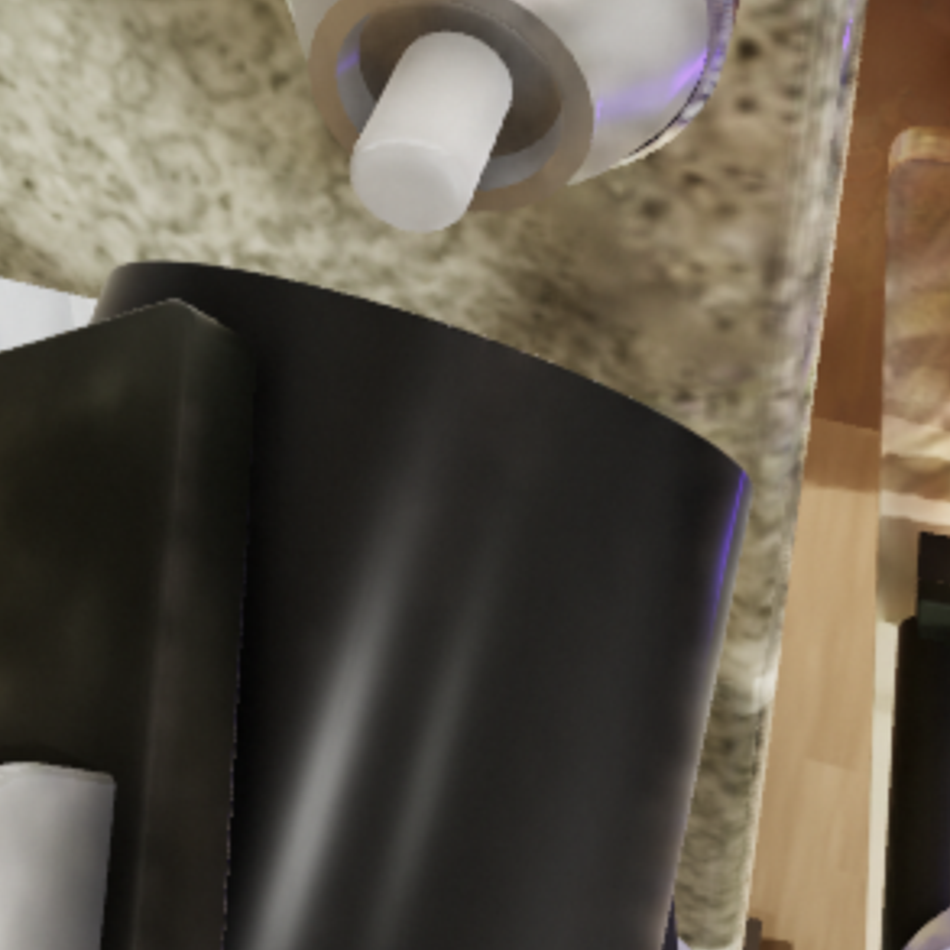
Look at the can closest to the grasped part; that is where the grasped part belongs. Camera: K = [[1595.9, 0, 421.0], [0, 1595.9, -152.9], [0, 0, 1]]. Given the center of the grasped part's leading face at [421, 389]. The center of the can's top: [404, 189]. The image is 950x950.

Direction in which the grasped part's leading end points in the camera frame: [0.30, -0.83, 0.46]
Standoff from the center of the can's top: 25.5 mm
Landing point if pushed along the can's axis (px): [506, 173]
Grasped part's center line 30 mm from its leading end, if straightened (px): [276, 759]
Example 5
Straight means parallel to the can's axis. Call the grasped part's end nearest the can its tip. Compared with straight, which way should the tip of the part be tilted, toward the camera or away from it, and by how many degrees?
Away from the camera, 28°
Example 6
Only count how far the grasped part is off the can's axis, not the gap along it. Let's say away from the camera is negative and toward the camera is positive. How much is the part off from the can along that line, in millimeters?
+7.2 mm
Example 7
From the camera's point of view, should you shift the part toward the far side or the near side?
The far side
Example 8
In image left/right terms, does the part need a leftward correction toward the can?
Yes
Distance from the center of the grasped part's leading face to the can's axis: 10.7 mm
